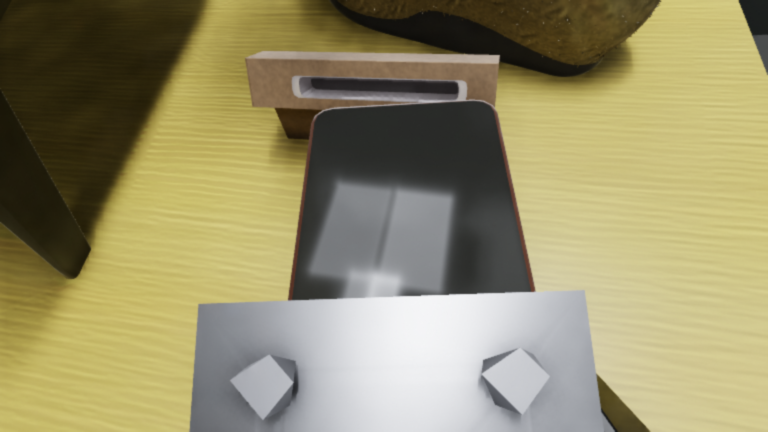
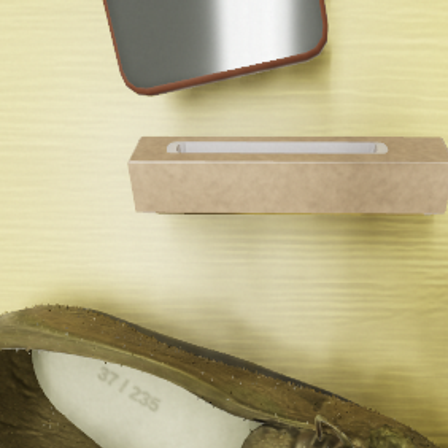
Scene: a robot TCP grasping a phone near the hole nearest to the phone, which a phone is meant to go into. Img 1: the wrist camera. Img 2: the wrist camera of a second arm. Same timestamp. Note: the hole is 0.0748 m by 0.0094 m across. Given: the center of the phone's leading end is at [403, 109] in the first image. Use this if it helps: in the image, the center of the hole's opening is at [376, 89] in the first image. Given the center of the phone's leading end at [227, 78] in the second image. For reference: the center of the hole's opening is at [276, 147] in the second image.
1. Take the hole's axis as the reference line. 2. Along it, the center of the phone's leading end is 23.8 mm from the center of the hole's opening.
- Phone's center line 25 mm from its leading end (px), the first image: [404, 154]
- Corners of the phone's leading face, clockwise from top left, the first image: [321, 106], [485, 97], [483, 112], [325, 121]
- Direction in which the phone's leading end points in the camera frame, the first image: [0.00, -0.80, 0.59]
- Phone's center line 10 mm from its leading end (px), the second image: [222, 48]
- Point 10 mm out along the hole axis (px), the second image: [276, 120]
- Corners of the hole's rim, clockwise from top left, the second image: [178, 142], [375, 142], [378, 152], [175, 152]
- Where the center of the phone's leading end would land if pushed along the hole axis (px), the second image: [231, 145]
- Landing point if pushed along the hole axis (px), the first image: [413, 95]
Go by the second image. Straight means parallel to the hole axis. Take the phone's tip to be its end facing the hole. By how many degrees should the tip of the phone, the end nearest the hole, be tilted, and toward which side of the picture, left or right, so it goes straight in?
10° to the left
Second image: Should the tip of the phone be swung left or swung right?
It should be swung left.
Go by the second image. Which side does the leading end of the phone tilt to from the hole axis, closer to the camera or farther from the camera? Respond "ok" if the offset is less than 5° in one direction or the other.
Closer
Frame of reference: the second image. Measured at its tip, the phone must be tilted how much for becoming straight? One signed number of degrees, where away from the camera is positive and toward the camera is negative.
+26°
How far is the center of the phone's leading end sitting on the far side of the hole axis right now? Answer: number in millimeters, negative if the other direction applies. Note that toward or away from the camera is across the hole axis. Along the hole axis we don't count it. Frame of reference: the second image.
3
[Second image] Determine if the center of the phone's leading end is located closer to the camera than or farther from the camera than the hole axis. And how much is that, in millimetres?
3 mm farther
